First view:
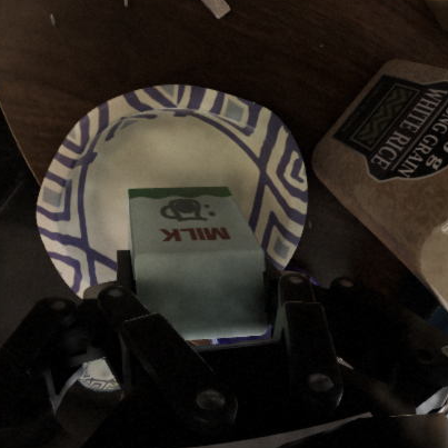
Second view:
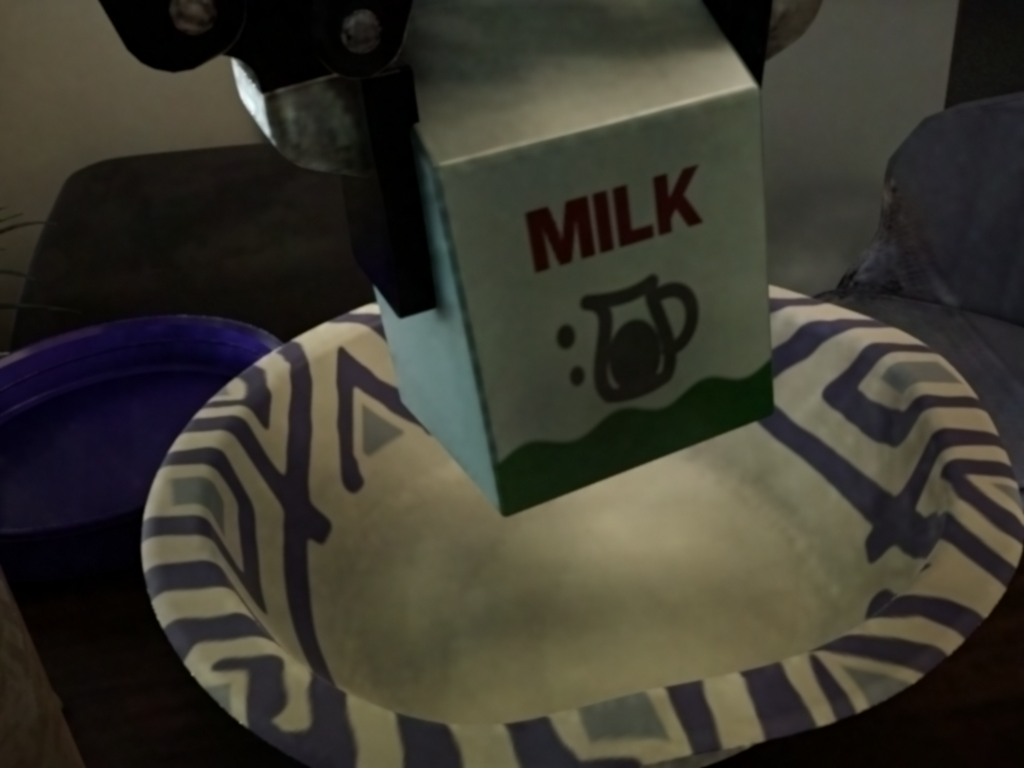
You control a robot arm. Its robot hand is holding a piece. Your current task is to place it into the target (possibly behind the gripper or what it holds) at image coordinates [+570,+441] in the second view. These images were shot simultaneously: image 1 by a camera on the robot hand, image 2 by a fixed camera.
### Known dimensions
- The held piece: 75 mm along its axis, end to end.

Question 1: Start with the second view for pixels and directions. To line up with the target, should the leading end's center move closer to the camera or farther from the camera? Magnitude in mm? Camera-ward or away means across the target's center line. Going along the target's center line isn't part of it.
Closer, 2.1 mm
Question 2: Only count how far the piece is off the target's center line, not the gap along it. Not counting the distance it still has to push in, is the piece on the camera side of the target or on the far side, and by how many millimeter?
On the far side, 2.1 mm.
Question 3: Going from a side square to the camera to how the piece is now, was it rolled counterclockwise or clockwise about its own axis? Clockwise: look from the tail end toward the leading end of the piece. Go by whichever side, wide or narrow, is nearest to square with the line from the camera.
Counterclockwise
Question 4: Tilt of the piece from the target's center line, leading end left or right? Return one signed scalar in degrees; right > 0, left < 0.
+5
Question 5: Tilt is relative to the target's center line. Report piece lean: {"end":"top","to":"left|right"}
{"end":"top","to":"left"}
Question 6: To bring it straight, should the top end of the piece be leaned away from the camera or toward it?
Lean it 4 degrees toward the camera.
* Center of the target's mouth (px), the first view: (178, 221)
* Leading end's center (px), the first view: (175, 227)
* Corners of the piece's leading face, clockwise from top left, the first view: (127, 187), (227, 185), (215, 262), (128, 266)
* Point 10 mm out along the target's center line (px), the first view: (180, 230)
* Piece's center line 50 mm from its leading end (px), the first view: (191, 293)
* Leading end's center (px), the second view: (577, 412)
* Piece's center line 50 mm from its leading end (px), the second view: (536, 136)
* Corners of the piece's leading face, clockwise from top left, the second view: (401, 406), (628, 329), (778, 420), (505, 527)
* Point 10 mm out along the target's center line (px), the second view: (568, 393)
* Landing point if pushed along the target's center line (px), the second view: (578, 434)
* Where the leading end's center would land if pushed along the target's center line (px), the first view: (174, 223)
